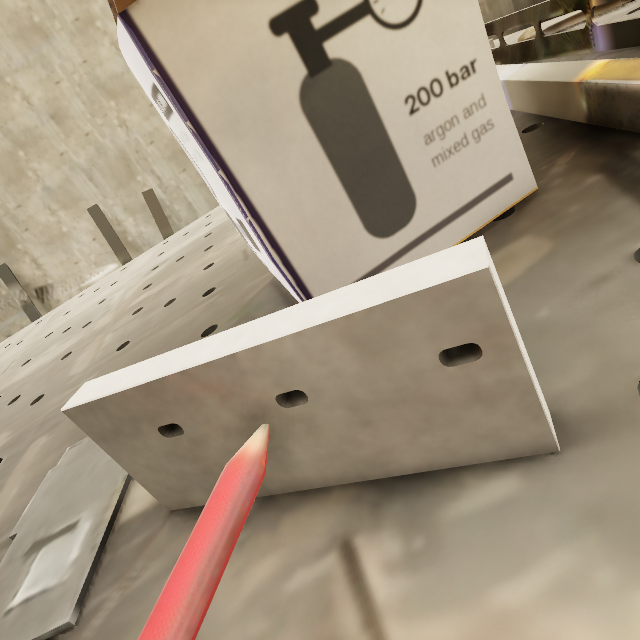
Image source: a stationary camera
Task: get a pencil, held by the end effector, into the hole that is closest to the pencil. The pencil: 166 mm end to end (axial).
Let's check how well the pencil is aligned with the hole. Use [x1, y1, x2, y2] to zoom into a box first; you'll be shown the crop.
[180, 350, 350, 520]
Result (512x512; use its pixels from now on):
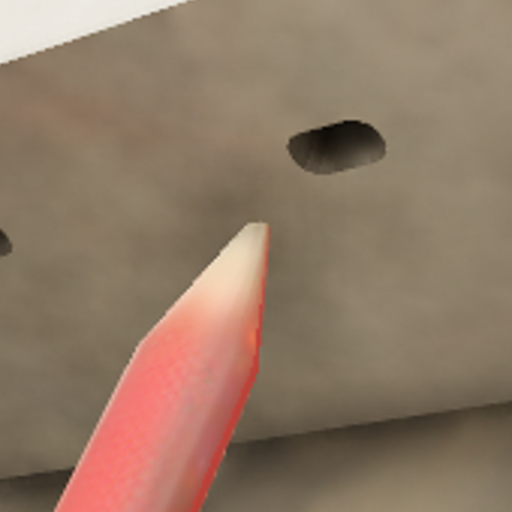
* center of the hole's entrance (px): [336, 148]
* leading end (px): [258, 227]
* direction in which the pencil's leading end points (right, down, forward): [0.29, -0.64, 0.71]
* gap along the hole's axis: 8 mm
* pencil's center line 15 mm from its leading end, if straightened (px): [207, 355]
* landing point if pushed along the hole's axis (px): [282, 164]

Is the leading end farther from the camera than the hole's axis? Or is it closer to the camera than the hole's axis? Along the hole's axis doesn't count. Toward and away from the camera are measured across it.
farther

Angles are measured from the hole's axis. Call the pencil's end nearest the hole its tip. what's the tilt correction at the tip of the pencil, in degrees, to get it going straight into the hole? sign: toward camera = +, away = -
-7°

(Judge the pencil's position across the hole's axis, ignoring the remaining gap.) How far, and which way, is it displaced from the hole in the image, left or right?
5 mm left

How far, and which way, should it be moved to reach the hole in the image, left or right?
5 mm right

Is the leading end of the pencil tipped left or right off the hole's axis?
right
